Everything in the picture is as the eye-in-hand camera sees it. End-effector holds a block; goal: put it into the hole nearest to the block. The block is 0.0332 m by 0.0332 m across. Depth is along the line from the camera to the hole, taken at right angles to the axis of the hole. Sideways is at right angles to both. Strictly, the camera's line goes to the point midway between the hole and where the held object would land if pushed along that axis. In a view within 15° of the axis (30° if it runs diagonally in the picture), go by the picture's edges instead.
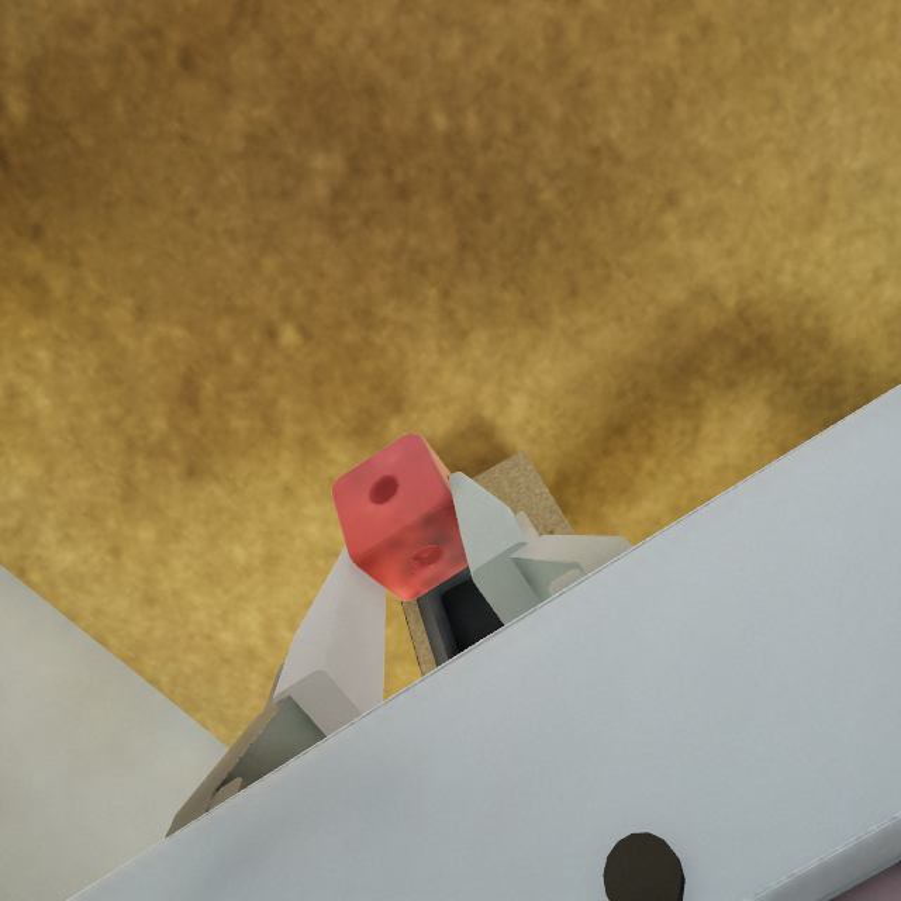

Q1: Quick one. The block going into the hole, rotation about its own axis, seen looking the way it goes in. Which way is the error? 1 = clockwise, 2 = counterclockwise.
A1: 2
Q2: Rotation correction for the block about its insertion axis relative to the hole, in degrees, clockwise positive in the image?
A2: +3
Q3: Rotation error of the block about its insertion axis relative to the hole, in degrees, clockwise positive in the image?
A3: -3
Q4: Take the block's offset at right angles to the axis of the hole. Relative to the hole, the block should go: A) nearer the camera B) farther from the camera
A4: A
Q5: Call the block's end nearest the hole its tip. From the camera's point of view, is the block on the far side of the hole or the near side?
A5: The far side
